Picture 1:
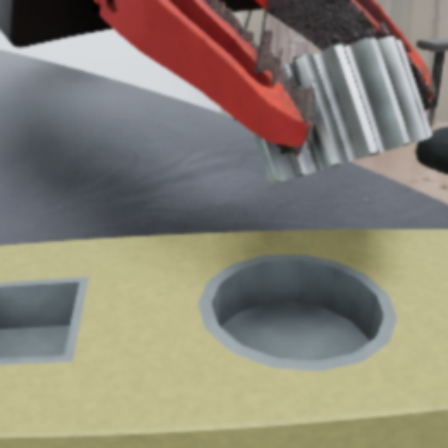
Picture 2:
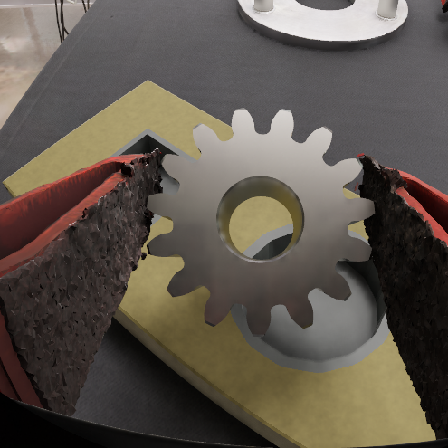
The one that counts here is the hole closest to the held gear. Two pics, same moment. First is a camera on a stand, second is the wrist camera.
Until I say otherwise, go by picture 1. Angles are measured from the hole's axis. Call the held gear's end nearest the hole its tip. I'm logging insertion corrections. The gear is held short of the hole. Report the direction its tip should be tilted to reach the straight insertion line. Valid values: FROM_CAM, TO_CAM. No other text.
FROM_CAM
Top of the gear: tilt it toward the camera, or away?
Toward
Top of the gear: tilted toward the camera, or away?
Away
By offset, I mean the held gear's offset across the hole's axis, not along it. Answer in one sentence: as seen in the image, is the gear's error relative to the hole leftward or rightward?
Its error is rightward.
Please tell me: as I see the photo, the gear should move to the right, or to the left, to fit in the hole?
To the left
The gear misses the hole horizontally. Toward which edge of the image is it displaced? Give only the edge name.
right
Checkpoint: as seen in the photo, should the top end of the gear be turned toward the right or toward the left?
right
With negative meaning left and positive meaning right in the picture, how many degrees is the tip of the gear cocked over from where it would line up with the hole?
23°
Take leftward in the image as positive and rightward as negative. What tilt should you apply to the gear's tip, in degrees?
23°
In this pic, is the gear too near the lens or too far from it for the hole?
Too far
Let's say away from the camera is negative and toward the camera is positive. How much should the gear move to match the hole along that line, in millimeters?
+13 mm
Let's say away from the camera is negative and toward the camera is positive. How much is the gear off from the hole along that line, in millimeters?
-13 mm
